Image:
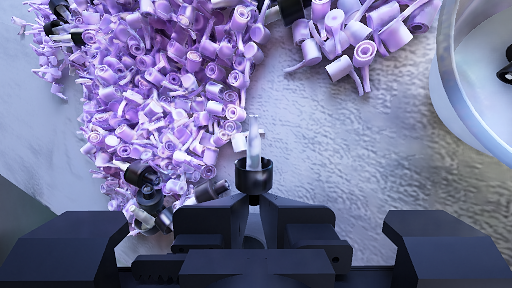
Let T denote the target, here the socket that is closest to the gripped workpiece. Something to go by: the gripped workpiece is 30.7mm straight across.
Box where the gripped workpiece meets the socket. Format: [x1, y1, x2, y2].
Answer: [140, 78, 350, 288]
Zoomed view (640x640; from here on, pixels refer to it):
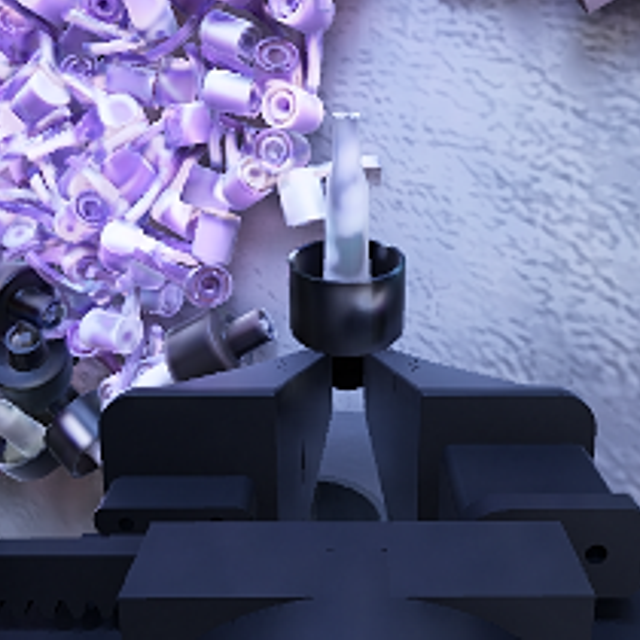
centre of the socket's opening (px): x=318, y=514
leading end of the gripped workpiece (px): x=347, y=376
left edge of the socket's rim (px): x=255, y=507
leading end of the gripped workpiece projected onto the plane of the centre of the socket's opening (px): x=335, y=480
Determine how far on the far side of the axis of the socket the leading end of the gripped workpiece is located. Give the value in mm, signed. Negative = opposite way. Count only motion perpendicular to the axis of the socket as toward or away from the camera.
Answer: 16.5
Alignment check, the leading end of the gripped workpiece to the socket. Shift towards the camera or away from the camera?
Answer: towards
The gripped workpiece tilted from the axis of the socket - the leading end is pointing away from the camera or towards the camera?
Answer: away
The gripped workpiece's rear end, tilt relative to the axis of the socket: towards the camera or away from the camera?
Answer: towards
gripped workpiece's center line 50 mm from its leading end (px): x=346, y=203
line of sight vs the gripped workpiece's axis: 56°
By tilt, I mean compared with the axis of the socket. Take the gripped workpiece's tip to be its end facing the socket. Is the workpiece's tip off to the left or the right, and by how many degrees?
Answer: The right, 6°
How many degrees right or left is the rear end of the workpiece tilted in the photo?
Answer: 6° left.
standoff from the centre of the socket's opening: 30.0 mm
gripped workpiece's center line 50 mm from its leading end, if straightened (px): x=367, y=196
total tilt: 15°
